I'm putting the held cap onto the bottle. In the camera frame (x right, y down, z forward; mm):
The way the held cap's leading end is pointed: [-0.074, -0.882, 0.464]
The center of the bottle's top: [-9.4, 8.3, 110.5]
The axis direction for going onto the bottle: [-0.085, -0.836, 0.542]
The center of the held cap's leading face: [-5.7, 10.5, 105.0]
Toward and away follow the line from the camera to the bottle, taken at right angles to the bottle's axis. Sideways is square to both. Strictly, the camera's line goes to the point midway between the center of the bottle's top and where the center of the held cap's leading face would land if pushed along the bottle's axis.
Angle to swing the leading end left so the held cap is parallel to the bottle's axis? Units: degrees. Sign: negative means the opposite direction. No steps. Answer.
0

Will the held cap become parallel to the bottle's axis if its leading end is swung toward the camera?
no

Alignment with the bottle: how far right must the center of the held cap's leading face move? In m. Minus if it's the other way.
-0.0032

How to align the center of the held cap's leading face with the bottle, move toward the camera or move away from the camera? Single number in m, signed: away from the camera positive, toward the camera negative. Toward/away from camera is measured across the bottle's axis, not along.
0.0035
